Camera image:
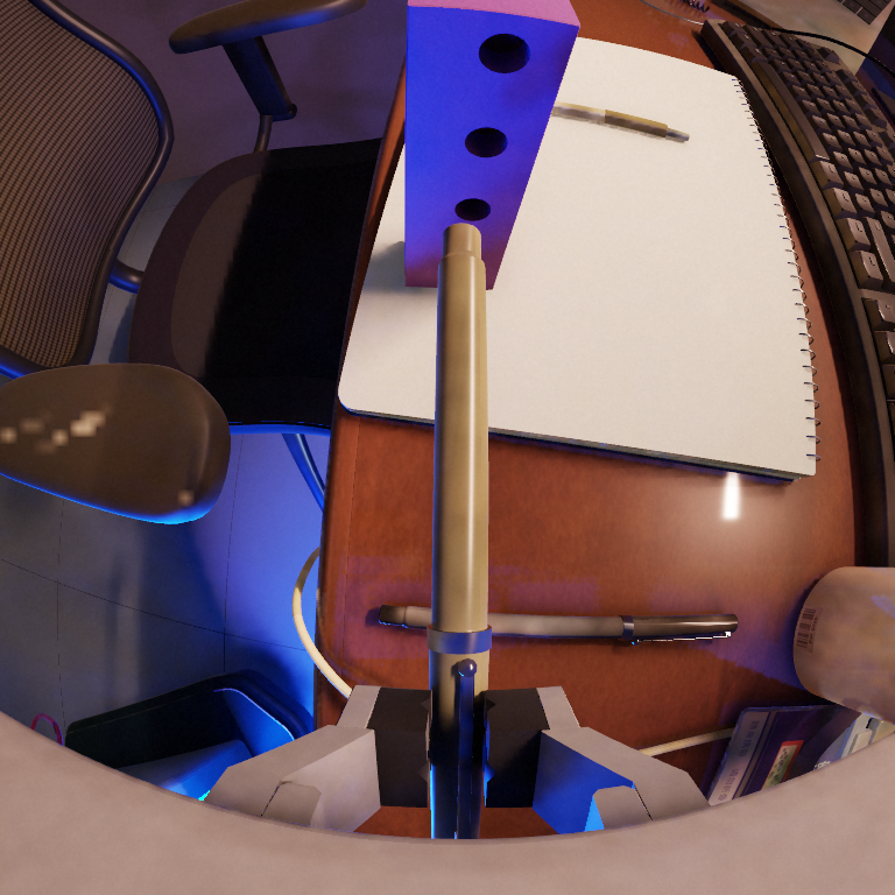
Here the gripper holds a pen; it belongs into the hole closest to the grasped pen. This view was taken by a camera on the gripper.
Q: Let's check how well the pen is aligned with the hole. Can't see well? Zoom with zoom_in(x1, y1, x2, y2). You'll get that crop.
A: zoom_in(340, 50, 640, 350)
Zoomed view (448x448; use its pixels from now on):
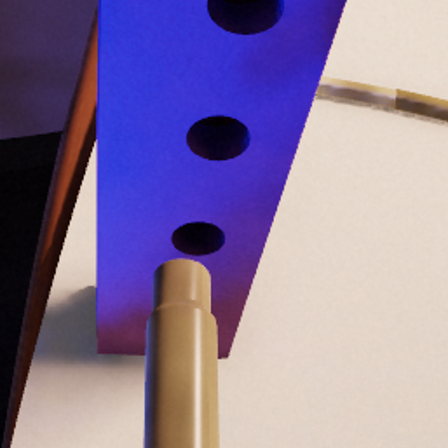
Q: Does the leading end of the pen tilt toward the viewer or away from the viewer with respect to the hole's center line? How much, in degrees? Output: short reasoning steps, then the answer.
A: Leading end at (181, 274)
20 mm back along its center line: (181, 381)
If it were straight, that would be at (182, 382)
The difference has a component of 0.5 px toward the viewer
At about 3.32 px/mm, that's 0.5 / 3.32 = 0.2 mm
Its rear end leans asin(0.2 / 20) = 1° that way, so its leading end points away from the viewer
Answer: away, 1°
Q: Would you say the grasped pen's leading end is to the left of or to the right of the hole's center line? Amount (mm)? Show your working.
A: Leading end at (181, 274), hole at (218, 138)
Gap along the axis ≈ 33.4 mm
Pushed straight in, it lands at (179, 139)
Its miss has a component of 38.4 px to the left
Scale that way ≈ 5.47 px/mm
Offset = 38.4 / 5.47 = 7.0 mm
Answer: left, 7.0 mm
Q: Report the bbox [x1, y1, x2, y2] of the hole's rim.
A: [185, 115, 250, 161]
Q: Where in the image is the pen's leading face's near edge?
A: (180, 256)
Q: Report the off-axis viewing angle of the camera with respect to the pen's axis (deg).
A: 52°
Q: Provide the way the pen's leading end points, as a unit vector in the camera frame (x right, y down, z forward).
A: [0.01, -0.98, 0.20]
